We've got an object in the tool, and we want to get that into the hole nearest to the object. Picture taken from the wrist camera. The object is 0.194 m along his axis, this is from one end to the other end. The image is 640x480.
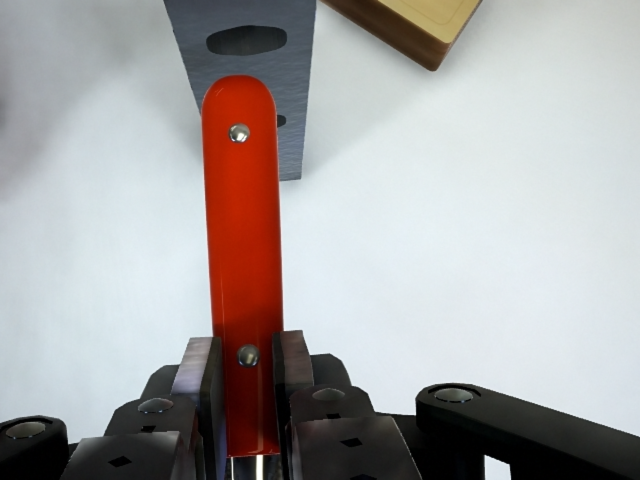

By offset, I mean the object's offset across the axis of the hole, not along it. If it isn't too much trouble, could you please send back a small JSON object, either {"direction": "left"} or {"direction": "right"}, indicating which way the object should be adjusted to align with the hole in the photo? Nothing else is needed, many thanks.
{"direction": "right"}

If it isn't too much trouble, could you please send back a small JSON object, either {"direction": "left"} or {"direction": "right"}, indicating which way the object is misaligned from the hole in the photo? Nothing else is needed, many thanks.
{"direction": "left"}

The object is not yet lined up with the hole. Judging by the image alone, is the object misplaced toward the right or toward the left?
Toward the left

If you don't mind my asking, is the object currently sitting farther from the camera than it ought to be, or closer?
closer

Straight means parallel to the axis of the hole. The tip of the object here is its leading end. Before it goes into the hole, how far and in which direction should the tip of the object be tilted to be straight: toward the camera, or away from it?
6° toward the camera

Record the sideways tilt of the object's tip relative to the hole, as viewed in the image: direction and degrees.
Right, 3°

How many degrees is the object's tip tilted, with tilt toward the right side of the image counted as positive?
3°

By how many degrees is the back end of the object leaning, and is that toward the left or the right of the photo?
3°, toward the left.
